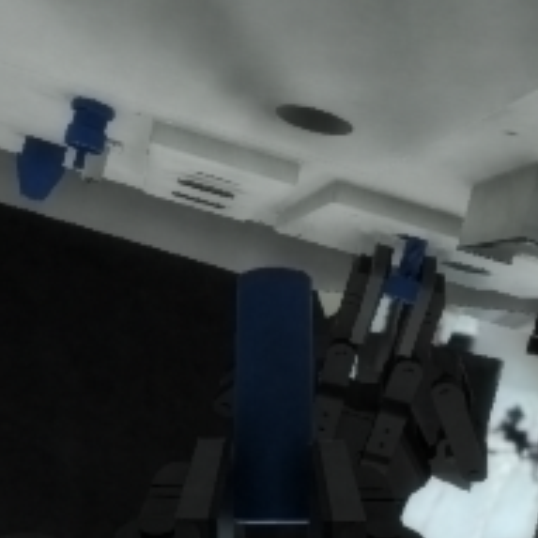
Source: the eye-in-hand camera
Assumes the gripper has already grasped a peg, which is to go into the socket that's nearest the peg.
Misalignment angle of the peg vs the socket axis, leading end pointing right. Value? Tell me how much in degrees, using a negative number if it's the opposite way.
-13
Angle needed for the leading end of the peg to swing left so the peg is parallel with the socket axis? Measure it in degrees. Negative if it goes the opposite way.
-13
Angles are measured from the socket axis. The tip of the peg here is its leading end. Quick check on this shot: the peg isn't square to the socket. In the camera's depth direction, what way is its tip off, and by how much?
Away from the camera, 15°
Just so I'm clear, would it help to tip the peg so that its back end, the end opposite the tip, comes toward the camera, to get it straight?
No
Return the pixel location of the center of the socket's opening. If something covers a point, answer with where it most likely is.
(314, 121)
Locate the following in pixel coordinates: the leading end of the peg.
(274, 278)
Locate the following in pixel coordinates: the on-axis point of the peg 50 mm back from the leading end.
(272, 520)
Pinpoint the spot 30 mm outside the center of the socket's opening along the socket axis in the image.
(278, 259)
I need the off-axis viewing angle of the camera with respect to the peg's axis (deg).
71°
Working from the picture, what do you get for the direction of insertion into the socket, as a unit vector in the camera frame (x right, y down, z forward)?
[0.25, -0.97, 0.04]
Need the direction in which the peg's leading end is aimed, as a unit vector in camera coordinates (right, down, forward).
[0.01, -0.96, 0.28]
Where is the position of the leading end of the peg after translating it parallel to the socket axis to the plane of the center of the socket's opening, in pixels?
(314, 127)
